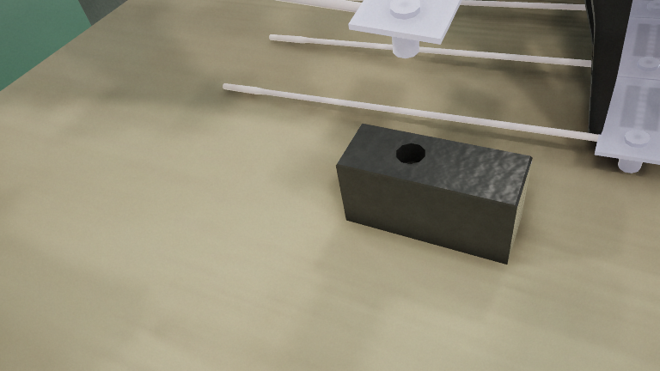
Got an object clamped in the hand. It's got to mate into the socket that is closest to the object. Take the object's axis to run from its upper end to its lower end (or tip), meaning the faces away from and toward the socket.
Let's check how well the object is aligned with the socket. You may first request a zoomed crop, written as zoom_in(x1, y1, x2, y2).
zoom_in(240, 0, 530, 290)
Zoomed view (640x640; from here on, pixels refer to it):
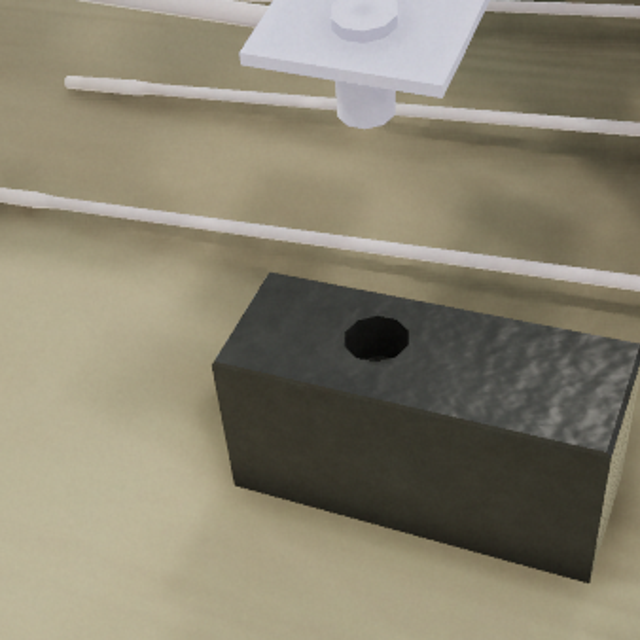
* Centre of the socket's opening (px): (376, 338)
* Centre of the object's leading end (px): (366, 109)
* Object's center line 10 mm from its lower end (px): (364, 26)
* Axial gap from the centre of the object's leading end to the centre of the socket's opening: 33.2 mm
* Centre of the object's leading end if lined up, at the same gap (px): (365, 107)
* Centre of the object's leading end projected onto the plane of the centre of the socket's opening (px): (376, 340)
